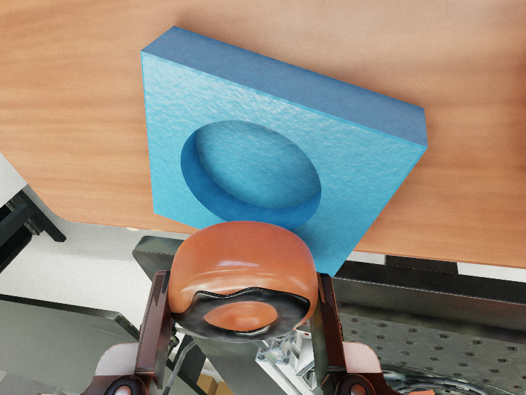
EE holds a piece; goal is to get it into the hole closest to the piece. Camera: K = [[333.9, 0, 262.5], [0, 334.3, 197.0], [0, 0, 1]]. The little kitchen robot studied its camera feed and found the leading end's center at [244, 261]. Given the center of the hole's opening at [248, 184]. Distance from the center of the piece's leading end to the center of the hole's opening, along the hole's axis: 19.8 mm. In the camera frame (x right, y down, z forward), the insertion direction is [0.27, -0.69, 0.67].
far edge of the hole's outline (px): [233, 224]
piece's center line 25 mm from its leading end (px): [243, 316]
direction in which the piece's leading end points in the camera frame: [-0.03, -0.72, 0.70]
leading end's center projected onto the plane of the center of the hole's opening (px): [257, 227]
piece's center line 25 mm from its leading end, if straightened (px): [224, 314]

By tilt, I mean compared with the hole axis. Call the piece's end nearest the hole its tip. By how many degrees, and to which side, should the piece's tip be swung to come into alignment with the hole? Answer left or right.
17 degrees, right

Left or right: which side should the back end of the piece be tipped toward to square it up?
Left

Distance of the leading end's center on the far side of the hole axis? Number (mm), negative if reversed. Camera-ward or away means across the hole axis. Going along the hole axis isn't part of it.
25.4
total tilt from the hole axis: 18 deg
